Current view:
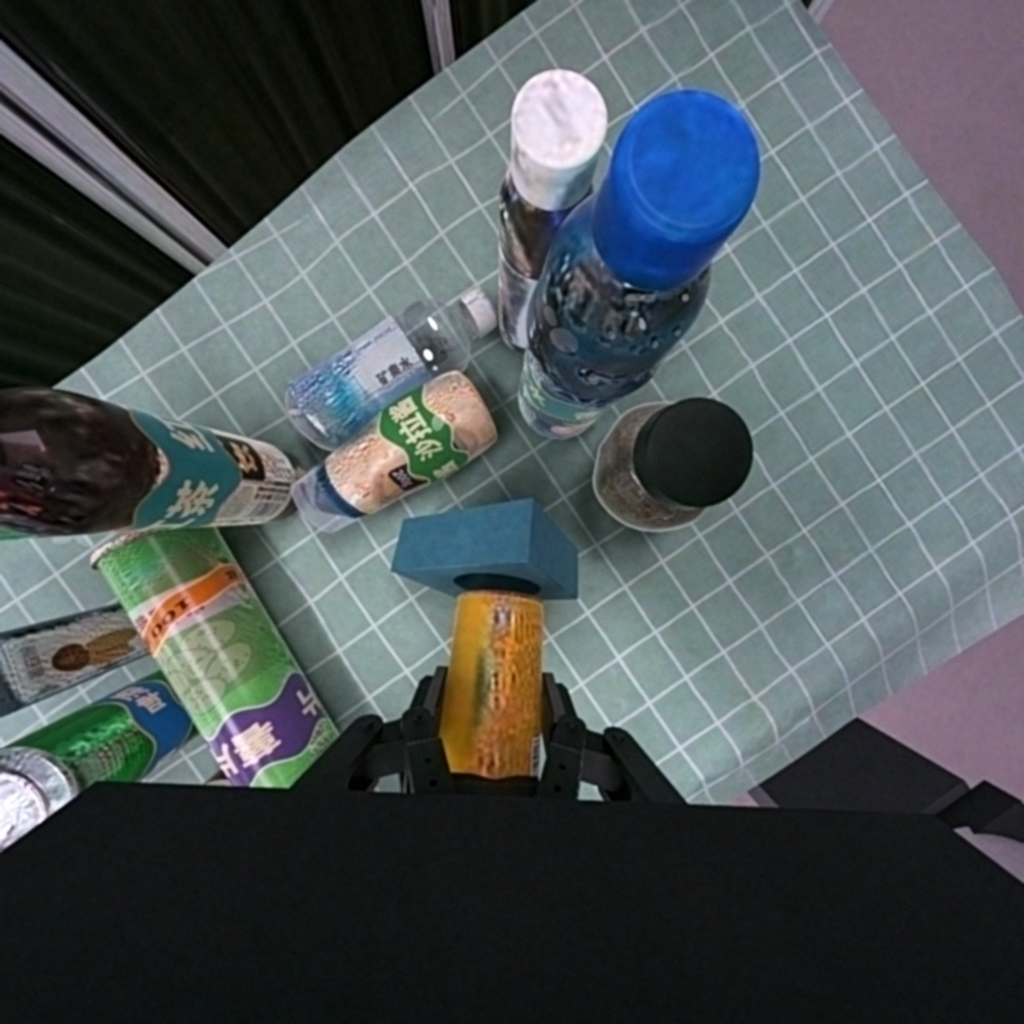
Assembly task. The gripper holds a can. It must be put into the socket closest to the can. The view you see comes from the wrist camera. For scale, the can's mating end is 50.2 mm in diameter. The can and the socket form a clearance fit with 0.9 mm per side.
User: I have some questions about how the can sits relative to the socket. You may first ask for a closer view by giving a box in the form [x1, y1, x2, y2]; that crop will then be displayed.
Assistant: [350, 570, 640, 860]
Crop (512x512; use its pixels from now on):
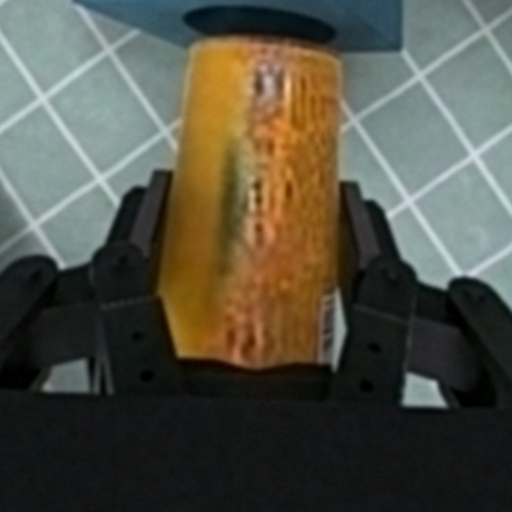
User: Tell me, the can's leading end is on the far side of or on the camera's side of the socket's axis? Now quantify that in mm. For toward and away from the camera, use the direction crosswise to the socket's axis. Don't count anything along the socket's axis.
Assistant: Can't tell exactly from this view: probably between 7 mm to the camera's side and 3 mm to the far side. I'd look again from closer, or from another side.
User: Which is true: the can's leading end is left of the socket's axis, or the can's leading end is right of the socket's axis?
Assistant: right
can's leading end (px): [266, 52]
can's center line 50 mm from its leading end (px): [252, 225]
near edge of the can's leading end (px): [269, 36]
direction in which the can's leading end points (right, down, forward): [0.07, -0.90, 0.43]
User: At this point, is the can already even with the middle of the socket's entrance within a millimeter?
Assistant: no
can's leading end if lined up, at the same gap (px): [257, 52]
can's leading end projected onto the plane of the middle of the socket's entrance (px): [269, 29]
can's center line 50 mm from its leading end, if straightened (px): [248, 225]
